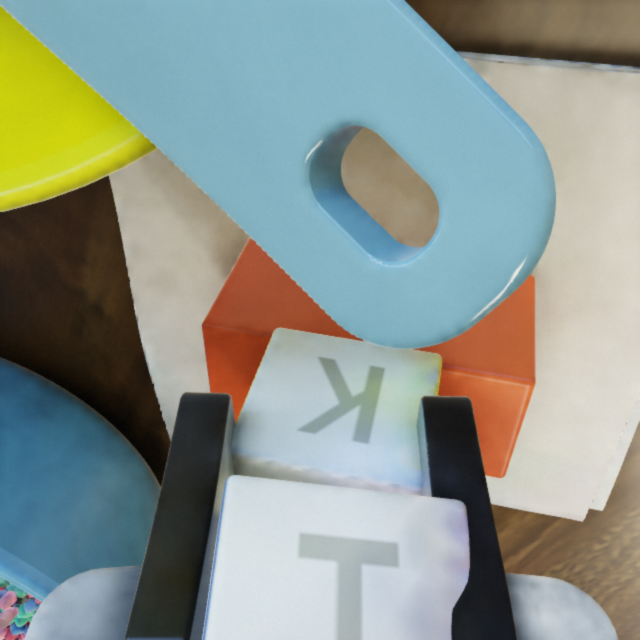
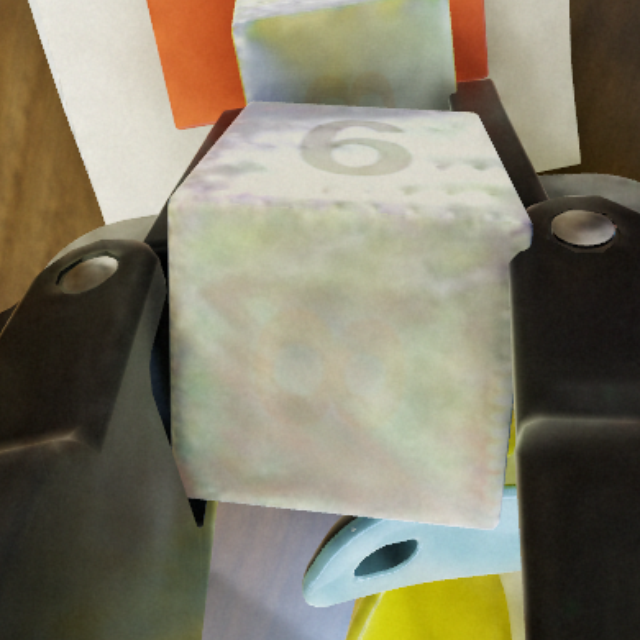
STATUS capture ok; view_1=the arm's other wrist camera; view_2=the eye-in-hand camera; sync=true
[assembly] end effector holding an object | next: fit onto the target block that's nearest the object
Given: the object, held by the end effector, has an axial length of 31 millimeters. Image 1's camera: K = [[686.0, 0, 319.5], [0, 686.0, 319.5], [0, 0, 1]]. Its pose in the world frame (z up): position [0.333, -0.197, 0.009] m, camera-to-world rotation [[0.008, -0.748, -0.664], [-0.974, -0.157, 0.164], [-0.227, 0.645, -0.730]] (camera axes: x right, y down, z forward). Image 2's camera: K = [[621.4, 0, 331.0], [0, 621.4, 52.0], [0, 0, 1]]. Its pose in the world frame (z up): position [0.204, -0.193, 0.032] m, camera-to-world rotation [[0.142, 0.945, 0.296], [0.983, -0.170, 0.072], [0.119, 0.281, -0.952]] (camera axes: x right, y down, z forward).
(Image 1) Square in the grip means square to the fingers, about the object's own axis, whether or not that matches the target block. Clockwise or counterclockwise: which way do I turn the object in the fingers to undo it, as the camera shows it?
counterclockwise

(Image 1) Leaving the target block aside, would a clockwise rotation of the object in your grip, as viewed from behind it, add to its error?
Yes

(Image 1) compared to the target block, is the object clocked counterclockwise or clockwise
clockwise

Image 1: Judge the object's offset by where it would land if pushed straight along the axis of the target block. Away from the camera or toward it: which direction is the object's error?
Toward the camera.

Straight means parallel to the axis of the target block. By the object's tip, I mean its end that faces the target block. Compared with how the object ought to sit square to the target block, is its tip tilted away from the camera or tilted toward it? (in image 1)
Toward it

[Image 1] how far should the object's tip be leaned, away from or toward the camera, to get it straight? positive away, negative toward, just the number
+5°
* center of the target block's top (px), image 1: [320, 527]
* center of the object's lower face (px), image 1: [327, 535]
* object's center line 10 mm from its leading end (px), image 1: [324, 611]
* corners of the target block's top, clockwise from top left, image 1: [221, 451], [426, 491], [406, 594], [236, 556]
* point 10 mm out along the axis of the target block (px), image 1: [304, 587]
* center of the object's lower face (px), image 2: [356, 212]
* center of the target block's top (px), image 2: [355, 109]
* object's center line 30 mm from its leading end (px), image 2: [338, 370]
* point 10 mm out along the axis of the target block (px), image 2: [368, 139]
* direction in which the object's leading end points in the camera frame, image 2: [0.09, -0.20, 0.98]
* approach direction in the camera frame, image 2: [-0.12, -0.28, 0.95]
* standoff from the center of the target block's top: 8 mm
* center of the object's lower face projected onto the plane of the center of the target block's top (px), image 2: [348, 184]
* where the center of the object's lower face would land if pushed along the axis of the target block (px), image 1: [338, 489]

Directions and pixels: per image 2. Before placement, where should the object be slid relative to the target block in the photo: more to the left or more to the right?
It should be slid more to the right.

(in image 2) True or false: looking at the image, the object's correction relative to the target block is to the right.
True

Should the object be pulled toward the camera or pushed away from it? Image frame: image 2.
pulled

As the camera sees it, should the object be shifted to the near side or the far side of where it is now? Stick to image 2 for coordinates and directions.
the near side
